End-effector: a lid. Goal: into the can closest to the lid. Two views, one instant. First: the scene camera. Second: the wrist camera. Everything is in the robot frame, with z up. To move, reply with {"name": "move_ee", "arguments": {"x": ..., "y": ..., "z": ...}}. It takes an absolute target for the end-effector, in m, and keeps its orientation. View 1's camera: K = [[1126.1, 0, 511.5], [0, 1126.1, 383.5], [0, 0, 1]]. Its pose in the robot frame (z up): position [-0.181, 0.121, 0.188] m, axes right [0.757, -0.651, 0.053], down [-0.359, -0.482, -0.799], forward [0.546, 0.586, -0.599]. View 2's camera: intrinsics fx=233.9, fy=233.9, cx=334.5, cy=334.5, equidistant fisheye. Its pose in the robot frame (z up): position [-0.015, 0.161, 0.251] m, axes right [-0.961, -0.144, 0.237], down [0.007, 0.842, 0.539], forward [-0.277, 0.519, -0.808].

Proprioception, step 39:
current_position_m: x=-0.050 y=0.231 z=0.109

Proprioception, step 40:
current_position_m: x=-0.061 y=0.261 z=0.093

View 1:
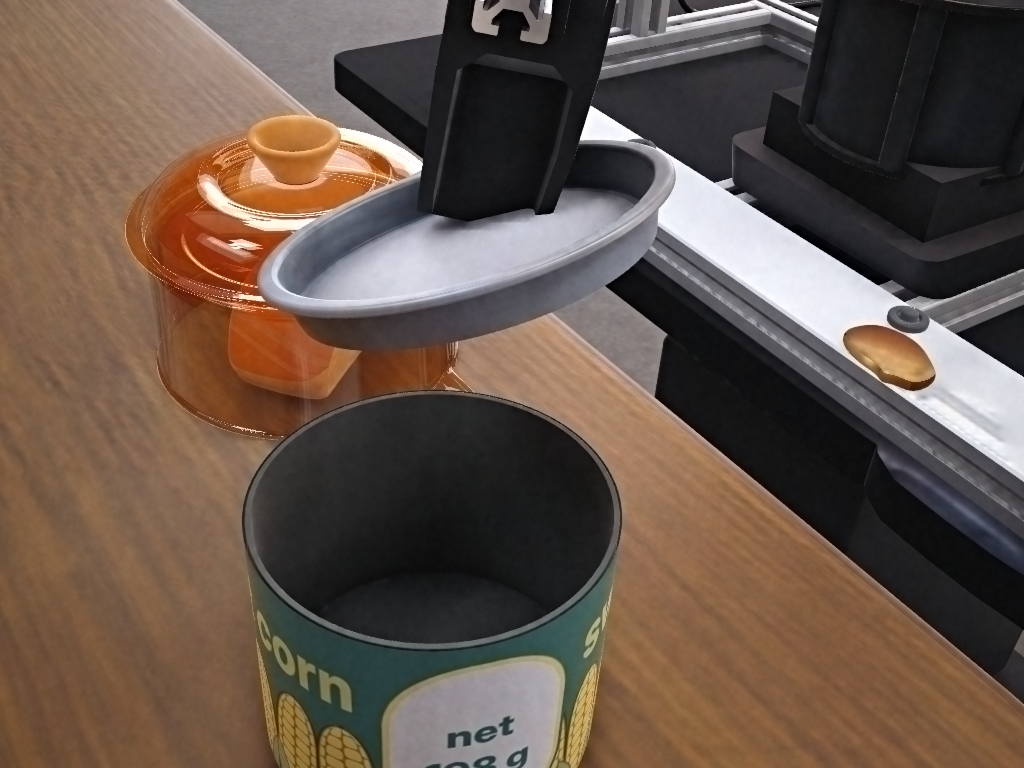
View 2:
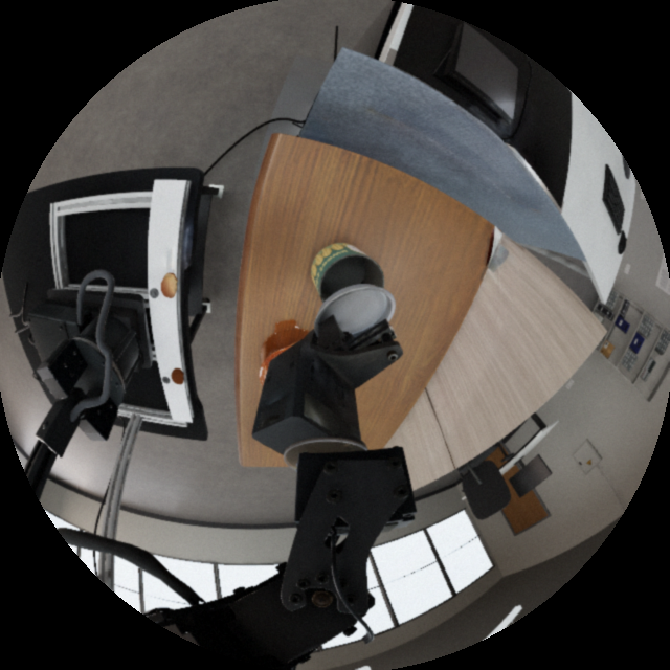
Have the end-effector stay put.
{"name": "move_ee", "arguments": {"x": -0.061, "y": 0.261, "z": 0.093}}
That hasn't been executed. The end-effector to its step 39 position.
{"name": "move_ee", "arguments": {"x": -0.050, "y": 0.231, "z": 0.109}}
